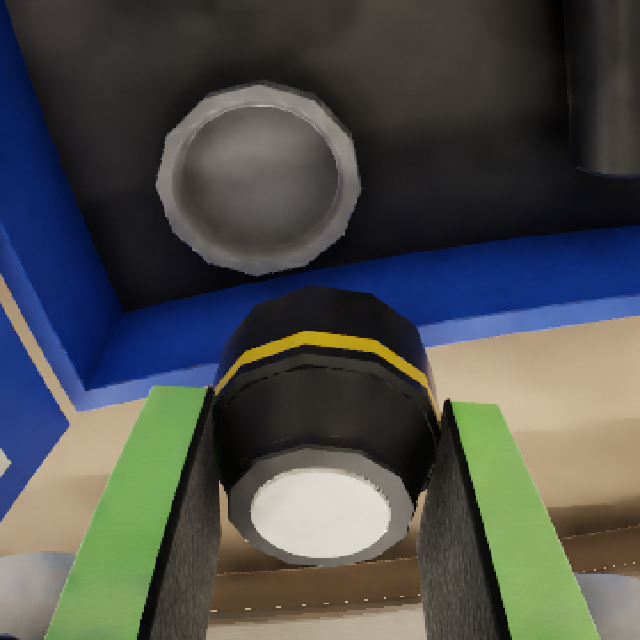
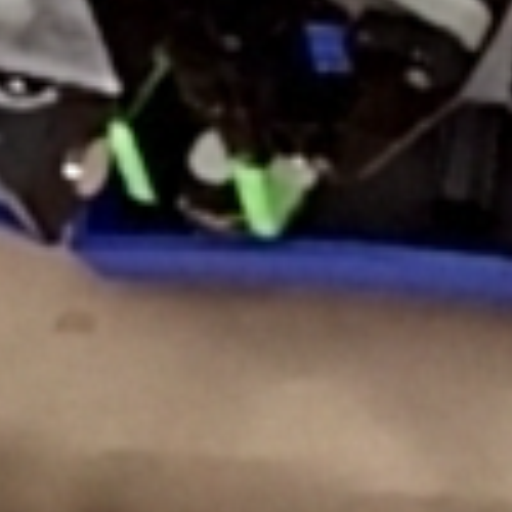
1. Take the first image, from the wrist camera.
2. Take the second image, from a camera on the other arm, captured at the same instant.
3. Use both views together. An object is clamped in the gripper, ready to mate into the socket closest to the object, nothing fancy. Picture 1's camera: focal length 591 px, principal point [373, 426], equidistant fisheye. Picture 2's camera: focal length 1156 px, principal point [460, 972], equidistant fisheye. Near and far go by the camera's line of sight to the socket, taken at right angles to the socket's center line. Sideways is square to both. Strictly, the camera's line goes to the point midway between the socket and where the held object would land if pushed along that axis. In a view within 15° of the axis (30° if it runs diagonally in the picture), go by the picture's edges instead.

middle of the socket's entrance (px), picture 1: [256, 185]
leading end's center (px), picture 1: [325, 375]
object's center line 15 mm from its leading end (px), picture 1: [322, 452]
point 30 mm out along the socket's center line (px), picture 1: [233, 252]
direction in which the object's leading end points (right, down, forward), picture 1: [-0.04, -0.67, 0.74]
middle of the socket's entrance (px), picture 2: [242, 188]
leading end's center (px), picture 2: [241, 187]
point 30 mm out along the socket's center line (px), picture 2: [221, 154]
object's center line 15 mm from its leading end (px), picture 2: [228, 168]
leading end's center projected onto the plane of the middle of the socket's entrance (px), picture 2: [268, 234]
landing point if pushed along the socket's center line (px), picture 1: [327, 244]
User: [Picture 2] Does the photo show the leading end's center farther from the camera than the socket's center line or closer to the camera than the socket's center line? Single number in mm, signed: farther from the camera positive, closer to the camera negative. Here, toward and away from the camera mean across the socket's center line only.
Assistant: -18.4
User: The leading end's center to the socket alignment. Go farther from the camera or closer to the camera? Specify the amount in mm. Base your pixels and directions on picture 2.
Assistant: 18.4 mm farther
